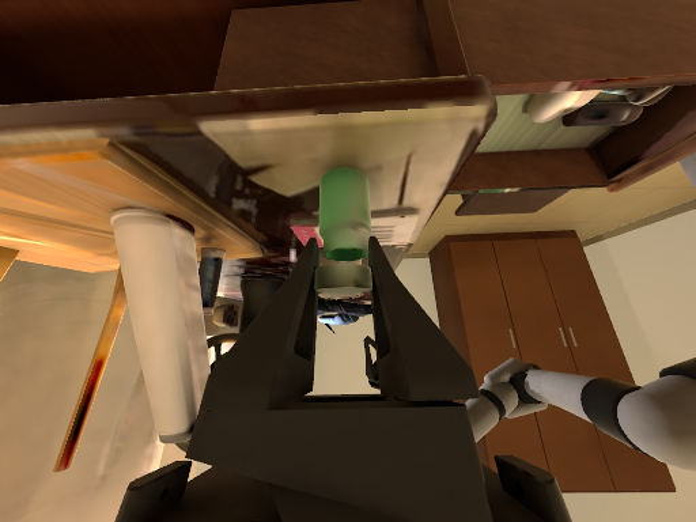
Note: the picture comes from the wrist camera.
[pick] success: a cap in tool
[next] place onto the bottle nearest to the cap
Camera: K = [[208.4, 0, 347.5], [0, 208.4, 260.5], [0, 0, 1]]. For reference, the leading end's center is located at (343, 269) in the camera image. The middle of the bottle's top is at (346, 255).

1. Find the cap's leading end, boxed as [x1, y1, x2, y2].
[315, 263, 371, 274]
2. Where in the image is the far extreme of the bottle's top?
(346, 262)
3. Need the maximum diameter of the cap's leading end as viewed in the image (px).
56
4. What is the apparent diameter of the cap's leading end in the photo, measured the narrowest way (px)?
11
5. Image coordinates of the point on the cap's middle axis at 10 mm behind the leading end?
(343, 288)
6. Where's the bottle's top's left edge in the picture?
(323, 255)
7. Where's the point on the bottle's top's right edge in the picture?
(368, 254)
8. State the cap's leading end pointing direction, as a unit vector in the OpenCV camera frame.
[-0.01, -0.97, 0.24]
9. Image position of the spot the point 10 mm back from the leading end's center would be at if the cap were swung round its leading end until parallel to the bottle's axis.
(343, 288)
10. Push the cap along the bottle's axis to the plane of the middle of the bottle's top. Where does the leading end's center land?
(343, 254)
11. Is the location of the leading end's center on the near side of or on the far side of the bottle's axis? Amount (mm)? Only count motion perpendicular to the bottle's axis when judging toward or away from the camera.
Hard to tell from this view: probably between 8.0 mm to the near side and 2.0 mm to the far side. A closer look or another angle would help.
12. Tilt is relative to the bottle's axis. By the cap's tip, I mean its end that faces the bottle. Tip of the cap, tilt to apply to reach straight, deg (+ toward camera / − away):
-3.2°
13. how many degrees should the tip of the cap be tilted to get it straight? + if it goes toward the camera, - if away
-3.2°
